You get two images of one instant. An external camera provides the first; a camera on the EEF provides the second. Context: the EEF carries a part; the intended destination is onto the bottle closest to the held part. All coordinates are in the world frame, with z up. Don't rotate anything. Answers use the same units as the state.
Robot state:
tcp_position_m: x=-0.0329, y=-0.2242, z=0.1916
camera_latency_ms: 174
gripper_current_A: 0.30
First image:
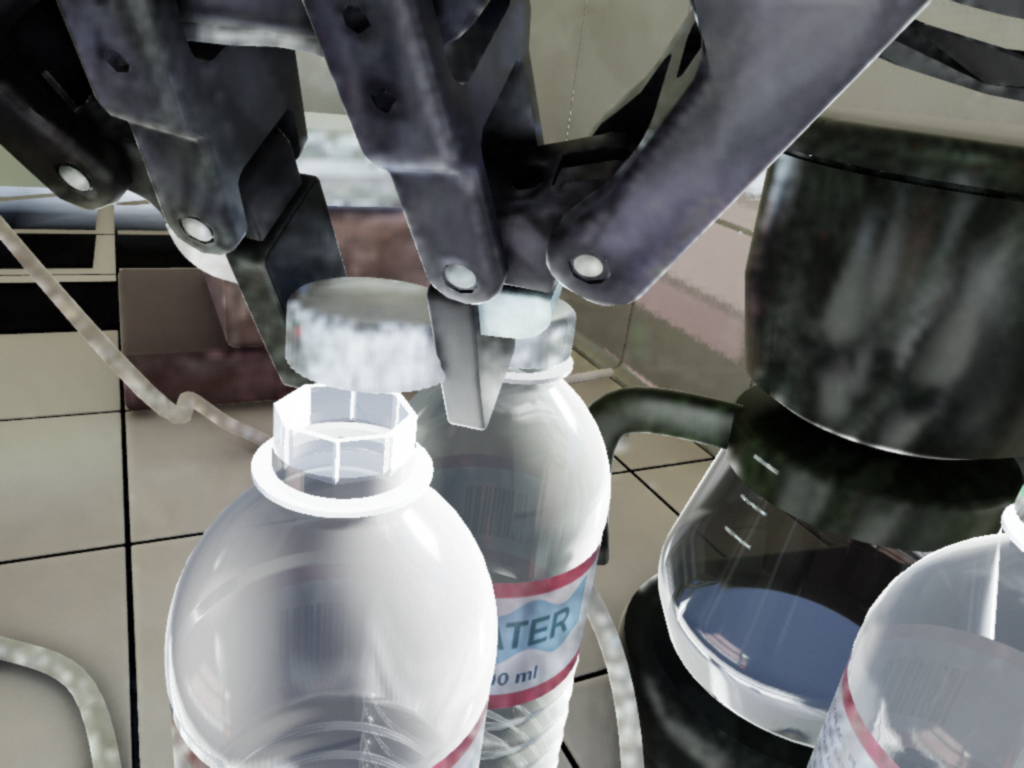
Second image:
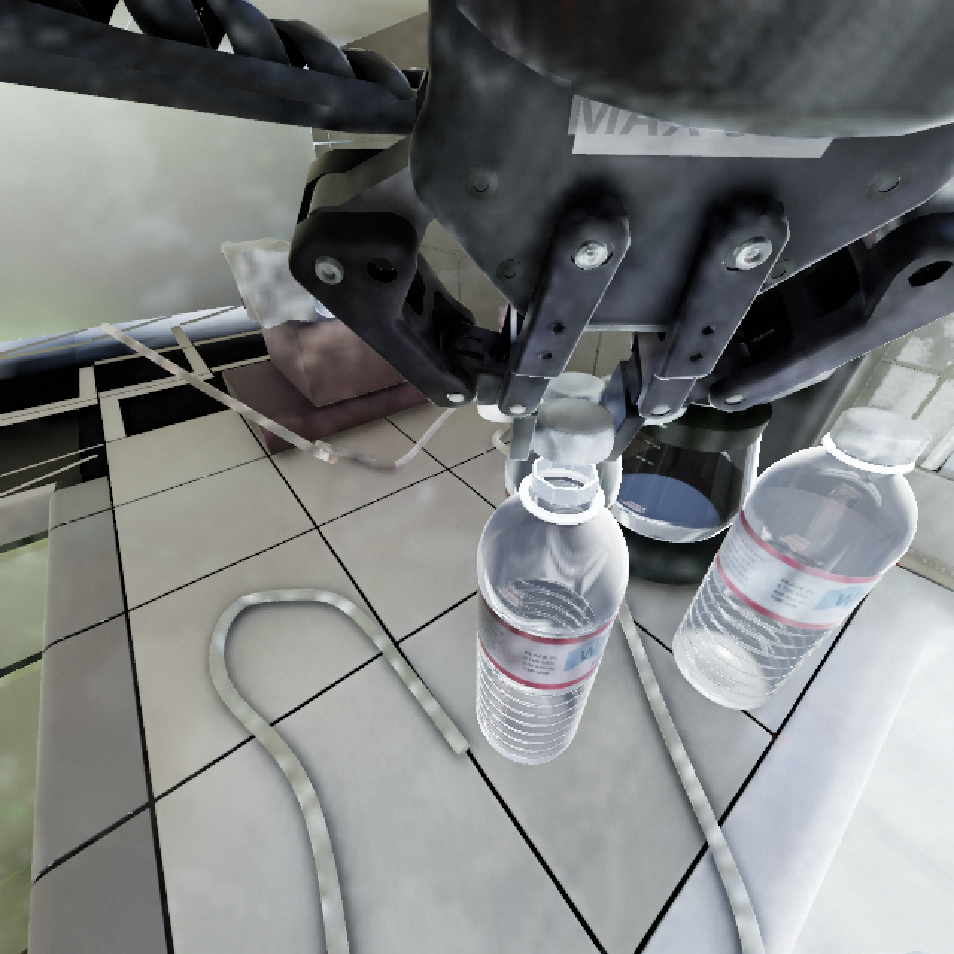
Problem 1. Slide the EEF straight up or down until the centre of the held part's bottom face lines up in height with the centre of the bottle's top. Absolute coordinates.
x=-0.0329, y=-0.2242, z=0.1845
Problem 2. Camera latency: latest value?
174 ms
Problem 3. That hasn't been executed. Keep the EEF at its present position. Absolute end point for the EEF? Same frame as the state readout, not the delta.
x=-0.0329, y=-0.2242, z=0.1916
